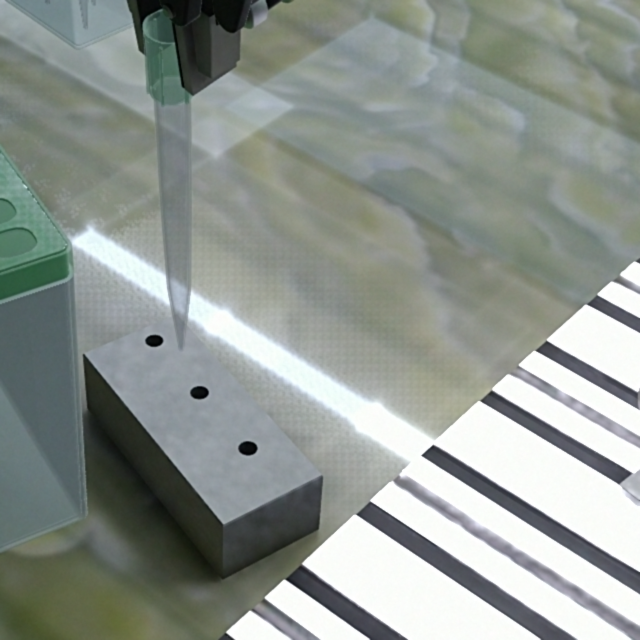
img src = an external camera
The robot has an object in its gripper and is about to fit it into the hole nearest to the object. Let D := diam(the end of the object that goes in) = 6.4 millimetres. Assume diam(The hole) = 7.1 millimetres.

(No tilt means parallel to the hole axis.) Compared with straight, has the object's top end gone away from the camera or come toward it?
Toward
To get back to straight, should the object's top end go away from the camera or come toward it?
Away
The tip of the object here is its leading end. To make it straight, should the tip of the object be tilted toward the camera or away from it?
The tip should be tilted 9° toward the camera.
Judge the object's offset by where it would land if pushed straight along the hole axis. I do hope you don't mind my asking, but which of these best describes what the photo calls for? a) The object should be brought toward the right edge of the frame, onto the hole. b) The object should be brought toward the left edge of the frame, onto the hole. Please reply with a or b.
a
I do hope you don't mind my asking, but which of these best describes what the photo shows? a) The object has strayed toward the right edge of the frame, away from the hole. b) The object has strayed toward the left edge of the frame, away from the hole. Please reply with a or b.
b
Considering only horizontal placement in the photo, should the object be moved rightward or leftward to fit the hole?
It should be moved rightward.
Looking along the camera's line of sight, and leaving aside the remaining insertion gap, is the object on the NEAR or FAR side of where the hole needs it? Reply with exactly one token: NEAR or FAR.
NEAR
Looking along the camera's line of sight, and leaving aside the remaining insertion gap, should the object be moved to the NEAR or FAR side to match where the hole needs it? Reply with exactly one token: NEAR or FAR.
FAR
